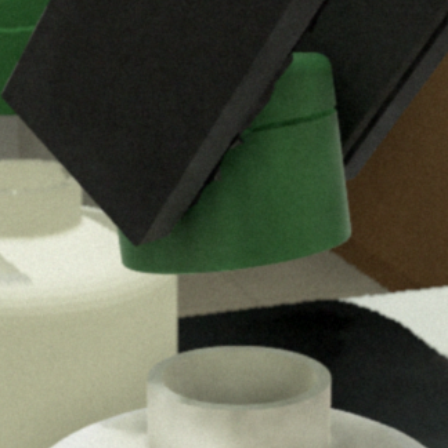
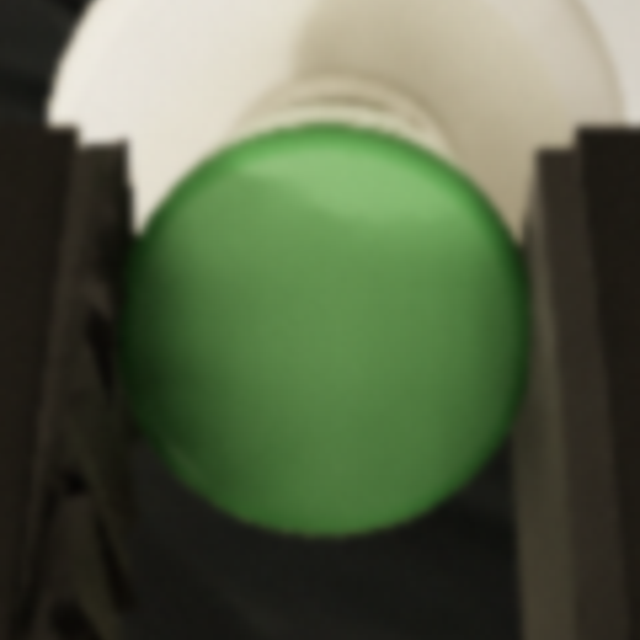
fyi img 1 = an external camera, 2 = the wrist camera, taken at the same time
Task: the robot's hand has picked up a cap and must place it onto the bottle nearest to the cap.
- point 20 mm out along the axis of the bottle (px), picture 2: (332, 288)
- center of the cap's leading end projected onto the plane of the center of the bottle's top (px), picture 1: (235, 375)
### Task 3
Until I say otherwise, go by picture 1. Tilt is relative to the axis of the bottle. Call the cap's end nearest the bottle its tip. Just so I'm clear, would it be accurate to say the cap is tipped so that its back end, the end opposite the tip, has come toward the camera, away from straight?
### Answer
No
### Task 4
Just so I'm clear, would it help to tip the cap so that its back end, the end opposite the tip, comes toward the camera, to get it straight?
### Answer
Yes
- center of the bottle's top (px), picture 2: (336, 221)
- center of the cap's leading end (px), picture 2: (328, 282)
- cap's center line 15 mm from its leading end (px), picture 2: (326, 312)
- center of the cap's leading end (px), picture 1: (236, 249)
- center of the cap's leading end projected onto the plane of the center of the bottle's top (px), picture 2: (332, 219)
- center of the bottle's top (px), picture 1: (238, 375)
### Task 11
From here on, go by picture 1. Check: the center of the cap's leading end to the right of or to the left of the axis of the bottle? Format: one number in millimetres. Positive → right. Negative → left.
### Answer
-0.4
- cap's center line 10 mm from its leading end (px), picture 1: (227, 178)
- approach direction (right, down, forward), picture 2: [0.04, -0.18, 0.98]
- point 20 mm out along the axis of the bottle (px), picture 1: (239, 240)
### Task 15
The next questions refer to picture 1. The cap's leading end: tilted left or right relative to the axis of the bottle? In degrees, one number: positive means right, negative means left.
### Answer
+8
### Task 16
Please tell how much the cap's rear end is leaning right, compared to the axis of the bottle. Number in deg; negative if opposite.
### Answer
-8
